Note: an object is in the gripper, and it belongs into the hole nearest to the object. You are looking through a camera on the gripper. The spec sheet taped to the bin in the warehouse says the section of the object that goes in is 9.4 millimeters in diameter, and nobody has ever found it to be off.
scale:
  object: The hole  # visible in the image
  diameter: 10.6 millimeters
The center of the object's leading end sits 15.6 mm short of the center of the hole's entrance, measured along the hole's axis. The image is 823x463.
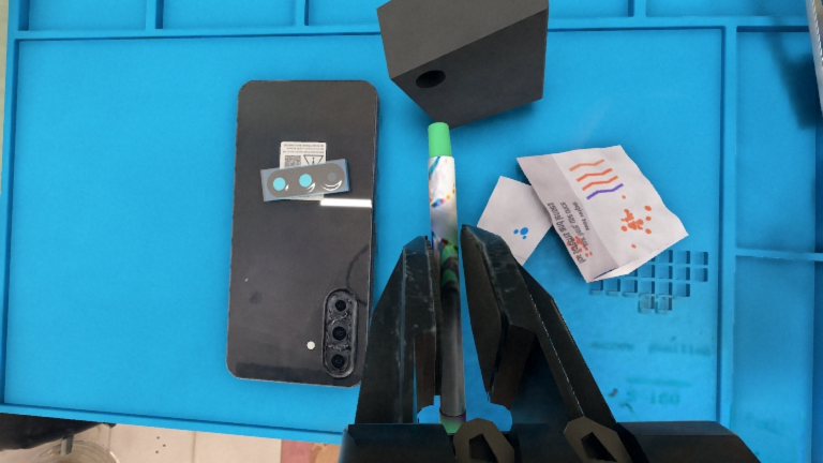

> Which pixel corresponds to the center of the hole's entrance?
(430, 79)
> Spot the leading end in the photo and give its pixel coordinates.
(438, 125)
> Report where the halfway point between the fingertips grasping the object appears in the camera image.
(443, 237)
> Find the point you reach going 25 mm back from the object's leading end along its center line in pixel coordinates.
(441, 196)
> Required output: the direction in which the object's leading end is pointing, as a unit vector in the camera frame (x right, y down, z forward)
[-0.04, -1.00, 0.01]
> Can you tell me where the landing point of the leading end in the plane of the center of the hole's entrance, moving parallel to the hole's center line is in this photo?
(430, 82)
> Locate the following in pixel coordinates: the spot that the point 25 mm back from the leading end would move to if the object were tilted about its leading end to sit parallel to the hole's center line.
(451, 195)
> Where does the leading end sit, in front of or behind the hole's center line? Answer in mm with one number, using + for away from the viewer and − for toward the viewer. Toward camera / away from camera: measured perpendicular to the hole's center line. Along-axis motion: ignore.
2
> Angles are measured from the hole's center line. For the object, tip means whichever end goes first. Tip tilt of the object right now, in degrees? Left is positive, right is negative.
-8°
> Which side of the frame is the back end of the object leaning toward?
Left
